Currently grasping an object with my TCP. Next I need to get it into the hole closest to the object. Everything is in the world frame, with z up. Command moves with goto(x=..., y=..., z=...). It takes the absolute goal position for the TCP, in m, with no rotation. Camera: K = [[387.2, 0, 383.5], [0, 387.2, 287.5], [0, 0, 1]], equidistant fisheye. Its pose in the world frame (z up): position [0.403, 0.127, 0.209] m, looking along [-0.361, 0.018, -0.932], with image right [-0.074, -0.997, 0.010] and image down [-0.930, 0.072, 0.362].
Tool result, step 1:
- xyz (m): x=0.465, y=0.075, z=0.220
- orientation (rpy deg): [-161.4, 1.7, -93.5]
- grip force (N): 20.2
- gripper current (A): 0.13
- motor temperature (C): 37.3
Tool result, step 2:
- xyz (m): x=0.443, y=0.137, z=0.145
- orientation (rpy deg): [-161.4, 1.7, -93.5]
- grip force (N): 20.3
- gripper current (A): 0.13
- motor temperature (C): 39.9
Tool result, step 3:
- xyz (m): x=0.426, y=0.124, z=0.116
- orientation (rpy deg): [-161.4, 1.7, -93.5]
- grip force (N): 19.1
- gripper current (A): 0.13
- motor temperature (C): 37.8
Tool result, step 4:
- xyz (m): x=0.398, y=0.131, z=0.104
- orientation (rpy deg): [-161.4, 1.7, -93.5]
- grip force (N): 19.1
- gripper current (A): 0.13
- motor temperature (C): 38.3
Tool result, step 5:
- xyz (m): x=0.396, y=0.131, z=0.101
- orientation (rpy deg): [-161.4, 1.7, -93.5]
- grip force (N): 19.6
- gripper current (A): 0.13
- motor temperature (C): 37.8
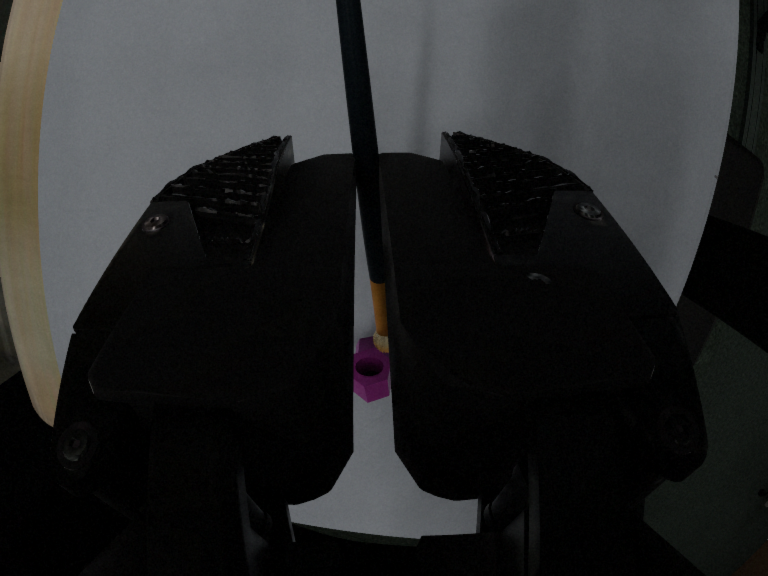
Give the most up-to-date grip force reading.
19.6 N
